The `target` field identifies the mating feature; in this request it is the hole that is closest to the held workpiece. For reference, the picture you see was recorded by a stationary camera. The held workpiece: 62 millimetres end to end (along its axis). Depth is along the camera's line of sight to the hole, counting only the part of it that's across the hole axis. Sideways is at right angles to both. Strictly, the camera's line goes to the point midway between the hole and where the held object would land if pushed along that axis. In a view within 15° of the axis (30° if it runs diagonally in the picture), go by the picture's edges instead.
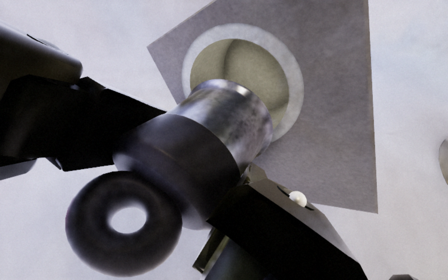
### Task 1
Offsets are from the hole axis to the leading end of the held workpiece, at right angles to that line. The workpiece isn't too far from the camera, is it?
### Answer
Yes, it is.
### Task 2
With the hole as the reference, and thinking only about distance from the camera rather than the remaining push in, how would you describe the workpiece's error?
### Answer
Further from the camera than the target
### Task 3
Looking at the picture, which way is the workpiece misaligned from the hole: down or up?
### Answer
Down
